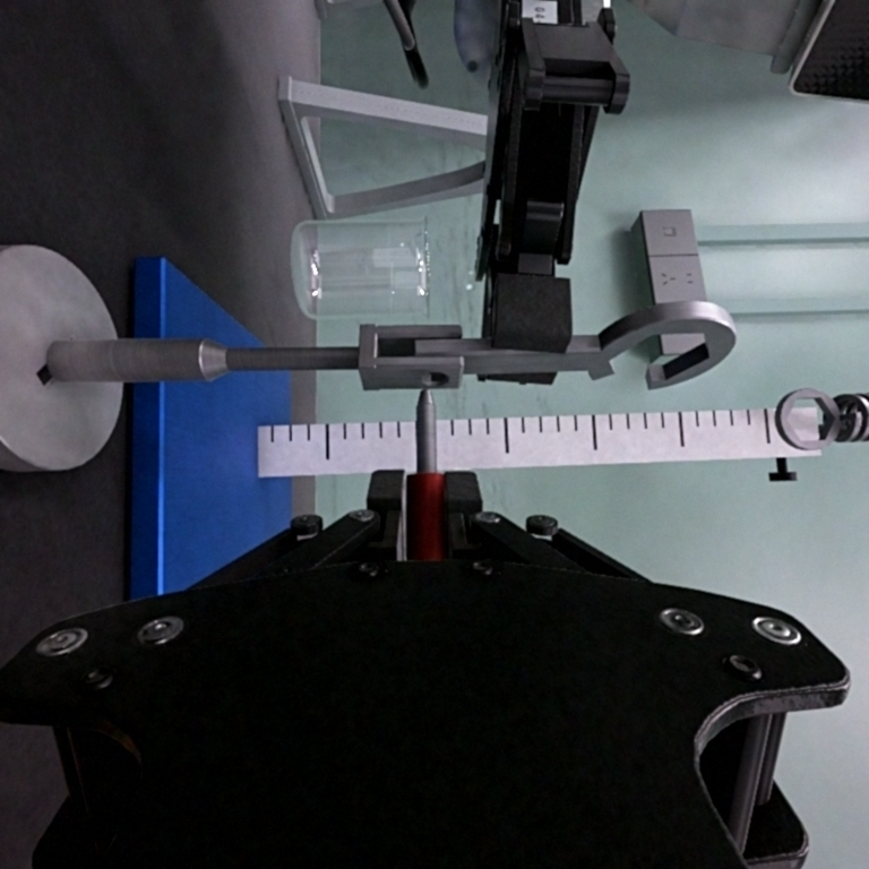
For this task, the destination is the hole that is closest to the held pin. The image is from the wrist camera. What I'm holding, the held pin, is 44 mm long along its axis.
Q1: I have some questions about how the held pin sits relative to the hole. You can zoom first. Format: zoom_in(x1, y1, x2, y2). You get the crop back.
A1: zoom_in(350, 350, 530, 530)
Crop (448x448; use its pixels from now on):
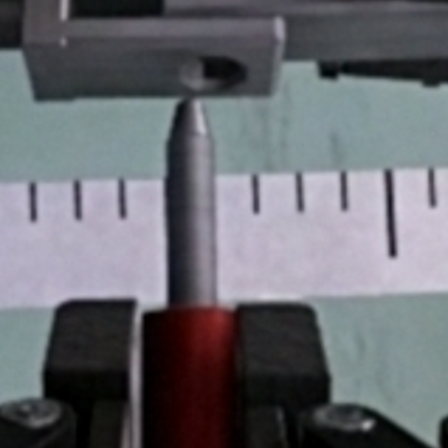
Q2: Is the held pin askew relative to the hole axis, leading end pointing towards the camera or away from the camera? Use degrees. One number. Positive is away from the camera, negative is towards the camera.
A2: -10
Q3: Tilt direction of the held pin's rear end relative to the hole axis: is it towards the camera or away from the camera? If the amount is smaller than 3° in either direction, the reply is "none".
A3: Away
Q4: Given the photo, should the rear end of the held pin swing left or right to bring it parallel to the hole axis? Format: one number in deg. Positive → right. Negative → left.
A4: 0
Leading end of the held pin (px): (189, 101)
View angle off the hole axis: 60°
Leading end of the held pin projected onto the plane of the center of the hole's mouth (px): (189, 72)
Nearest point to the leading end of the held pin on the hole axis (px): (214, 101)
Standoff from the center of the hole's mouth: 3.3 mm
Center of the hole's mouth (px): (213, 73)
